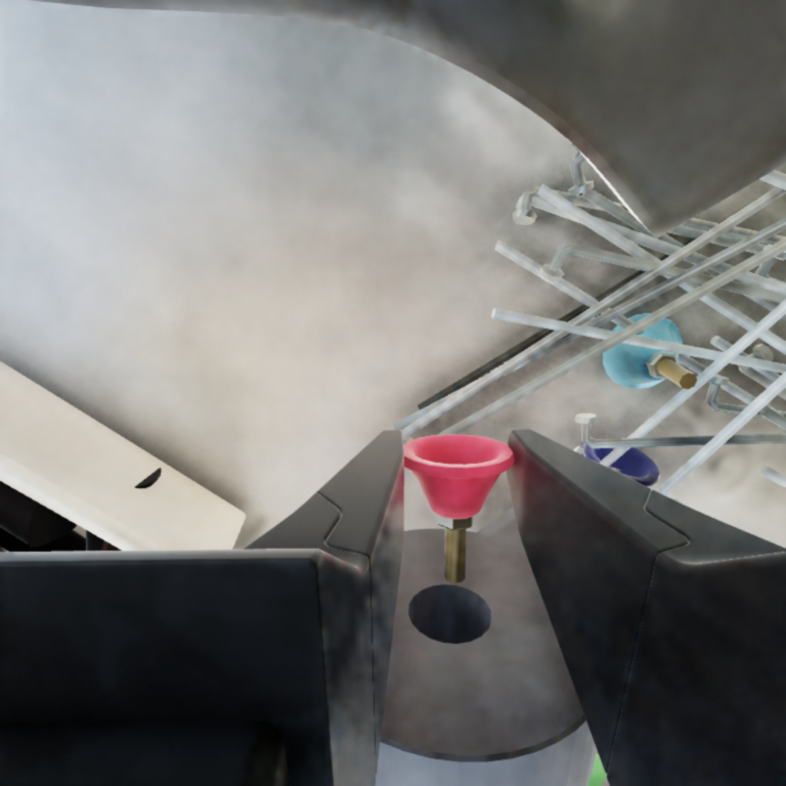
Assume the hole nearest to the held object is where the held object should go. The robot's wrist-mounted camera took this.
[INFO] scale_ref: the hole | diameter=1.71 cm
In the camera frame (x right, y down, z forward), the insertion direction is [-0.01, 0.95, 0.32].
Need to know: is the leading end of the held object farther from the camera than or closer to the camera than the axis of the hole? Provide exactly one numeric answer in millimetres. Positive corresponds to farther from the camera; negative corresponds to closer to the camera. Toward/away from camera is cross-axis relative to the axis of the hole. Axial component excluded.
4.8

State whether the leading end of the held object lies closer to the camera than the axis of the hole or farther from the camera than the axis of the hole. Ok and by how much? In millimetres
4.8 mm farther

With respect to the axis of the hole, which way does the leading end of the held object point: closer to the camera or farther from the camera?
Closer

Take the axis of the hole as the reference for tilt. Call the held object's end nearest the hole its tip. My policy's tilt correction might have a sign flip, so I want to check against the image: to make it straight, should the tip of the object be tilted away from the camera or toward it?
The tip should be tilted away from the camera.
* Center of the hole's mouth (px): (449, 611)
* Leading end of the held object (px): (454, 577)
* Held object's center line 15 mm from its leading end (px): (455, 511)
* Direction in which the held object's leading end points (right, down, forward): [0.01, 0.98, 0.20]
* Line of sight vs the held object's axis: 59.6°
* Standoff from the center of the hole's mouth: 4.9 mm
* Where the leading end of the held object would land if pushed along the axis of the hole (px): (453, 596)
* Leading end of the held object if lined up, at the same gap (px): (450, 592)
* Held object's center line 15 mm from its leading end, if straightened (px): (458, 515)
